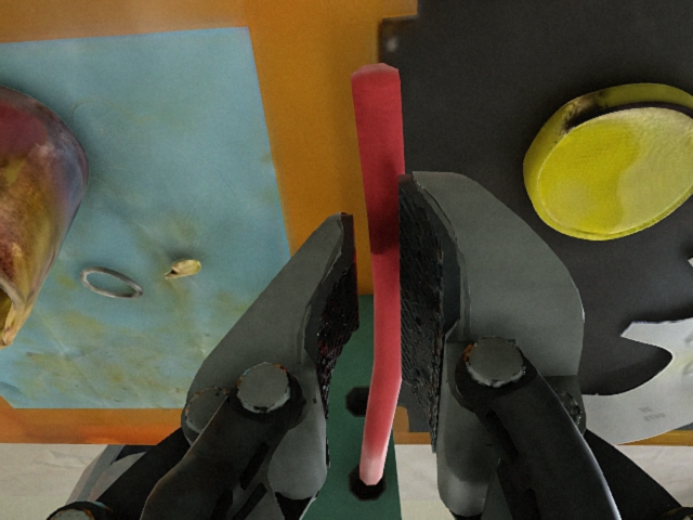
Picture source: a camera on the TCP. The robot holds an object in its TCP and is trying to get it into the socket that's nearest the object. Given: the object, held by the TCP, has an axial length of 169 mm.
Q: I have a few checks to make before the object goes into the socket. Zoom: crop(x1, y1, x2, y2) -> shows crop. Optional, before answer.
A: crop(320, 410, 430, 520)
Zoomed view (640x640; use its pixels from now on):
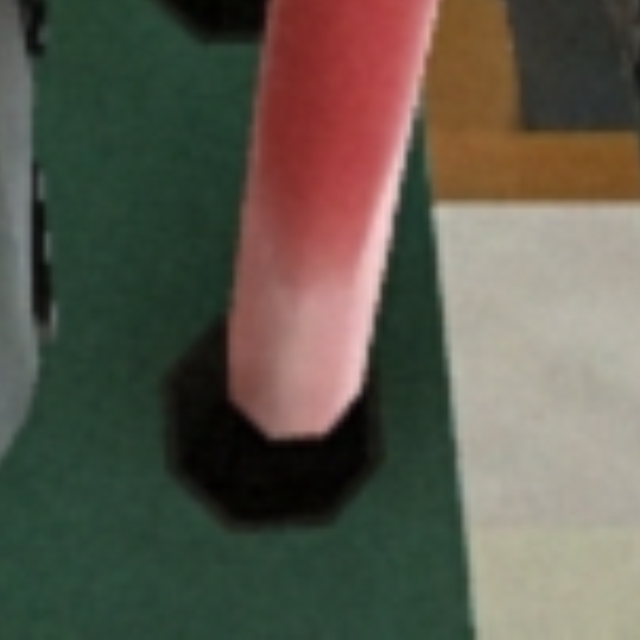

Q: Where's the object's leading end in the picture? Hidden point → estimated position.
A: [293, 369]

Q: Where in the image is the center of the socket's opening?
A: [272, 419]

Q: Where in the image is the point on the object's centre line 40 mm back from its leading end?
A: [294, 86]

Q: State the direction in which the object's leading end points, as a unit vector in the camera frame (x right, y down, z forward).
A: [0.03, 0.67, 0.74]

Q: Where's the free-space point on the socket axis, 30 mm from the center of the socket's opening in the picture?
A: [262, 226]

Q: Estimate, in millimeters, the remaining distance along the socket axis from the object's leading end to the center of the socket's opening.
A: 7.9 mm

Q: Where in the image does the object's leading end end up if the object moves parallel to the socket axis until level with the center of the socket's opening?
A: [295, 416]

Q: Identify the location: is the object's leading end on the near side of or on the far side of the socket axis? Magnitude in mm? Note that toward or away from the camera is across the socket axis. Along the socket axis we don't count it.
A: far side, 0.1 mm

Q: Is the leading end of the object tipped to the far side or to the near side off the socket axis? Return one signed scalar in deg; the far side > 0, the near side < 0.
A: 0

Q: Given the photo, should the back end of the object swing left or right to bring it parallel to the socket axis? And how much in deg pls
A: left, 1°

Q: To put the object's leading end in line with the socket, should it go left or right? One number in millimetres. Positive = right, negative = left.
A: -1.6

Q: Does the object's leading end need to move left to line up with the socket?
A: yes
